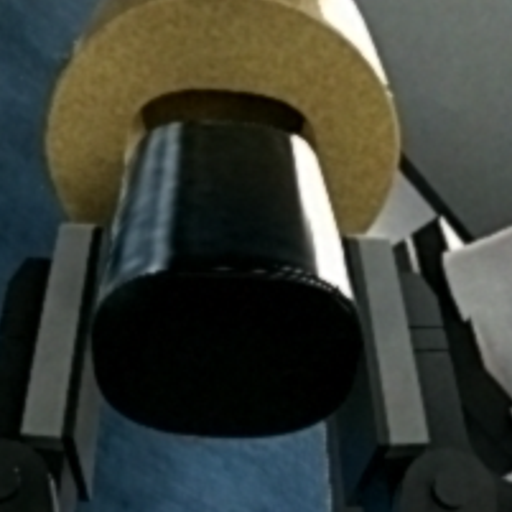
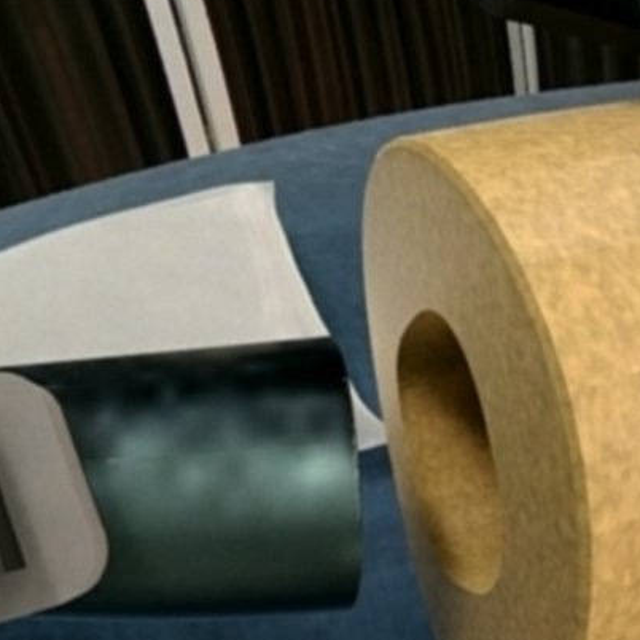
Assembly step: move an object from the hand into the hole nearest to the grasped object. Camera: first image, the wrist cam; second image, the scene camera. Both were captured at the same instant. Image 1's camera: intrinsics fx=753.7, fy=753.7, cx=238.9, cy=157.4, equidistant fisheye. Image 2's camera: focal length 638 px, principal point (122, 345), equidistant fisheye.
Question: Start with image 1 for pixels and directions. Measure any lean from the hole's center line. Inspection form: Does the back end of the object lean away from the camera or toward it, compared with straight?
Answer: The back end leans 6.8° toward the camera.

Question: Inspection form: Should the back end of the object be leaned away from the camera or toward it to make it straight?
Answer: The back end should be leaned 6.8° away from the camera.

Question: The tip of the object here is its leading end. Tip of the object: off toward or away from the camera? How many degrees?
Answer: Away, 6.8°

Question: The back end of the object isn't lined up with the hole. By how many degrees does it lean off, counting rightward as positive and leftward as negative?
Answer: +2.1°

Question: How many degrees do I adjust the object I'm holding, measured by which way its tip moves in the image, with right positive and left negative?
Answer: 2.1°

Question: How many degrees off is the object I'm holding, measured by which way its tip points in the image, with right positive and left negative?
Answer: -2.1°
